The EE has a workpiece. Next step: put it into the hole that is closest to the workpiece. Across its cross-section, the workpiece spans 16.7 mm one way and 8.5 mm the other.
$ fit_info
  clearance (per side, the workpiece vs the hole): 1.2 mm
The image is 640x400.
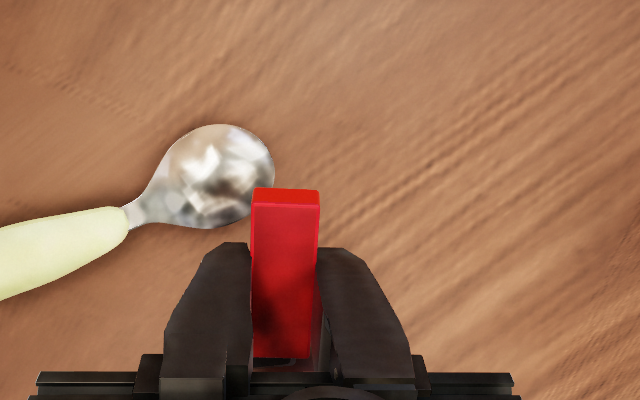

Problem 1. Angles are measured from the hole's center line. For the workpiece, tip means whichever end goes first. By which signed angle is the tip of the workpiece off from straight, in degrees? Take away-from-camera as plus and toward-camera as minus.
+10°
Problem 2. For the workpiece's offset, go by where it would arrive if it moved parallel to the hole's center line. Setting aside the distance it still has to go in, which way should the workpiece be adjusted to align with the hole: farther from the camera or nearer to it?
Farther
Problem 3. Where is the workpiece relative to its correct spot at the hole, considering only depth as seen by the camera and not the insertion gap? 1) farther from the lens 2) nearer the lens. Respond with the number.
2
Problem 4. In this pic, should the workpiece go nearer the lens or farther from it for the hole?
Farther
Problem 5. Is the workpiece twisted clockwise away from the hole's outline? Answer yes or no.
No
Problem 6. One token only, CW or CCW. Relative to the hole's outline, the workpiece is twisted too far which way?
CCW
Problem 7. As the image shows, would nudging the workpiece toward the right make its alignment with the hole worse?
Yes
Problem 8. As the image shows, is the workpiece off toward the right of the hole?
Yes
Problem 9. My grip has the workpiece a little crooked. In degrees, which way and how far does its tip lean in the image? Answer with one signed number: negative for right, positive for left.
12°
